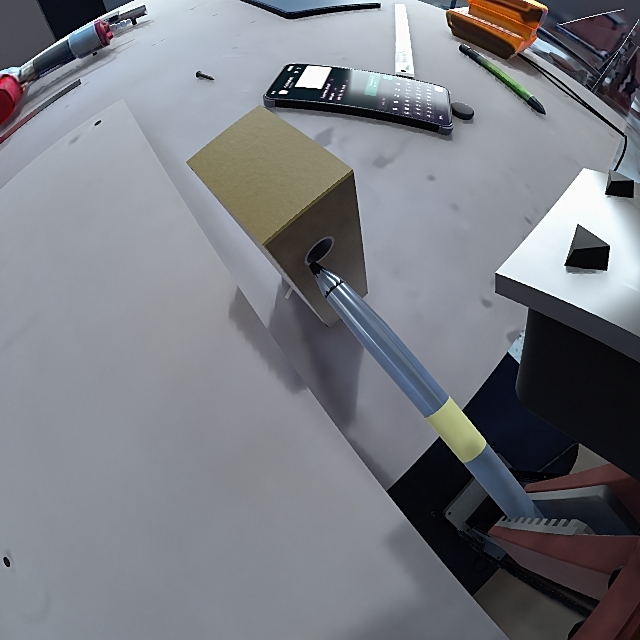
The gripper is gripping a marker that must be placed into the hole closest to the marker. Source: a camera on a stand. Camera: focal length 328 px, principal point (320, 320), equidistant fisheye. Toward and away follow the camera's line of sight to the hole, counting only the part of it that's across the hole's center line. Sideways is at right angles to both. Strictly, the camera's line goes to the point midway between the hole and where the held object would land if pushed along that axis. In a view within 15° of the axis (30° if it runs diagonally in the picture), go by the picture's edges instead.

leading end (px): (311, 264)
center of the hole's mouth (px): (319, 251)
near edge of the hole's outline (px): (315, 245)
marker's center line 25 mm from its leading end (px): (372, 331)
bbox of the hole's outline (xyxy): [306, 238, 332, 263]
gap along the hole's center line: 2.0 mm
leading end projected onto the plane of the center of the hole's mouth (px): (307, 259)
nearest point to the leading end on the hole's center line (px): (324, 255)
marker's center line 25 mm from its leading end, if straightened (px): (373, 329)
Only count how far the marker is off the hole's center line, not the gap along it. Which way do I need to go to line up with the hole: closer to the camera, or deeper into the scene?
Deeper into the scene.
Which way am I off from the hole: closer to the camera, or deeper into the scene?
Closer to the camera.
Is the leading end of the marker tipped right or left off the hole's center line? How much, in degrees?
2 deg right
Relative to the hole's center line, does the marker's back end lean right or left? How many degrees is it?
2 deg left
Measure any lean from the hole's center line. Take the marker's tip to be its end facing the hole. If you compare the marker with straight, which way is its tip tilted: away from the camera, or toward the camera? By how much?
Toward the camera, 4 degrees
